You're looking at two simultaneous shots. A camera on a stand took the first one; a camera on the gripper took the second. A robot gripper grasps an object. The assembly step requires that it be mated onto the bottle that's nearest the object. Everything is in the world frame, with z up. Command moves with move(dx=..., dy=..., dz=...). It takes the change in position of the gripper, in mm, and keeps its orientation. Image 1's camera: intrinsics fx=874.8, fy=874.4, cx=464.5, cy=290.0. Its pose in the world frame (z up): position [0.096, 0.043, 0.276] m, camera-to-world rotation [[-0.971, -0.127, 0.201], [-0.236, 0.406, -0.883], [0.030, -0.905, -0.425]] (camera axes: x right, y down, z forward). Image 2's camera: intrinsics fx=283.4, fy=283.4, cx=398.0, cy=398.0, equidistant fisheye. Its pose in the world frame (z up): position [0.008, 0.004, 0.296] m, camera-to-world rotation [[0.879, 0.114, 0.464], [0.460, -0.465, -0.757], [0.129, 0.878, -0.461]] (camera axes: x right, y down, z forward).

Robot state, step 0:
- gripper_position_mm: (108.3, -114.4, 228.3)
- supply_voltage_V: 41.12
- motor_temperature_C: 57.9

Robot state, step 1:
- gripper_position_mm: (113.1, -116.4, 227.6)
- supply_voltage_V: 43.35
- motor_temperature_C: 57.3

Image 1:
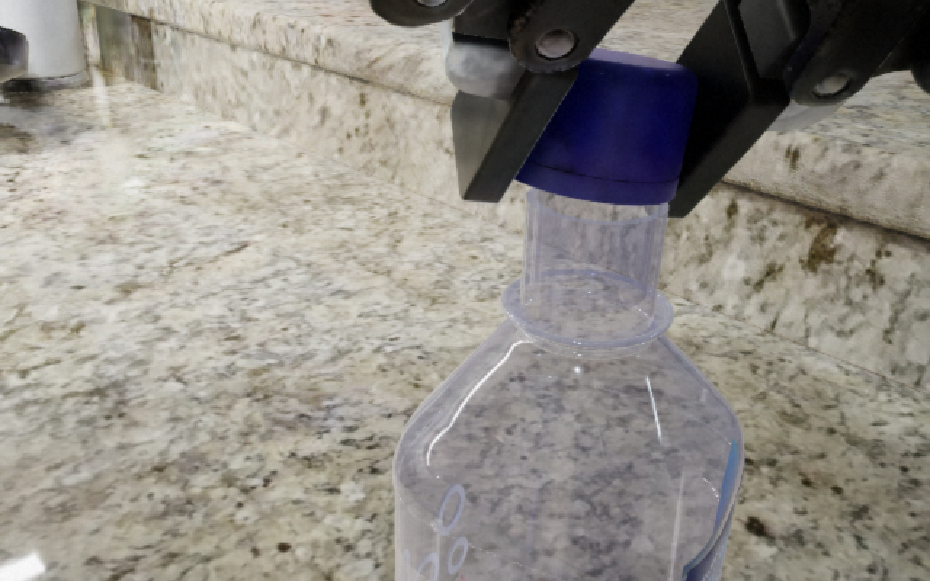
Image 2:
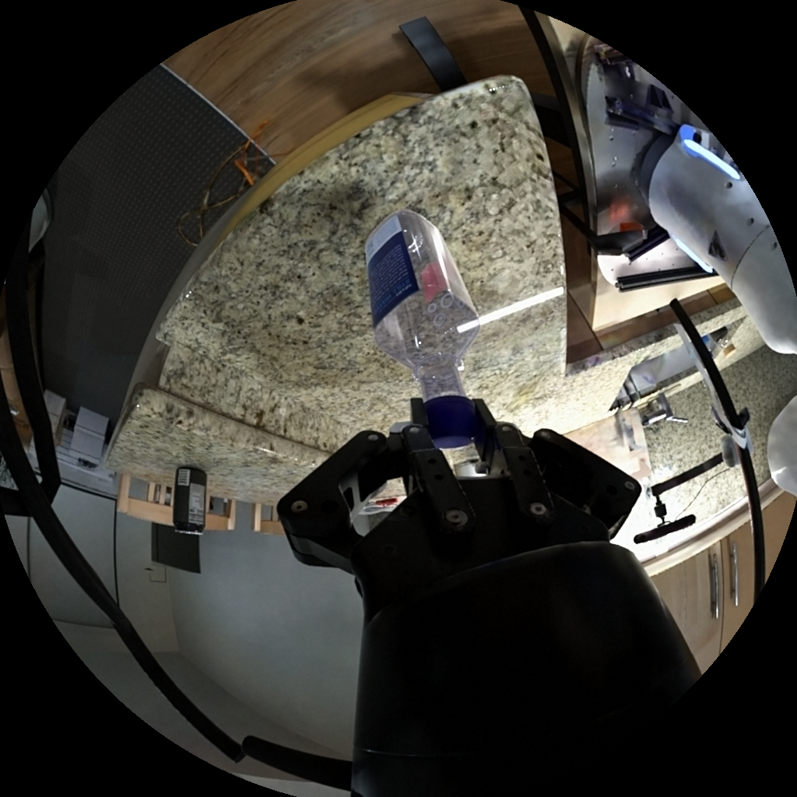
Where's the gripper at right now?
(113.1, -116.4, 227.6)
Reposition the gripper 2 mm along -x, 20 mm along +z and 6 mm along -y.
move(dx=-2.0, dy=-6.0, dz=20.0)
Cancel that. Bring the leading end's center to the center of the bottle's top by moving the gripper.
move(dx=-2.2, dy=1.6, dz=-2.8)
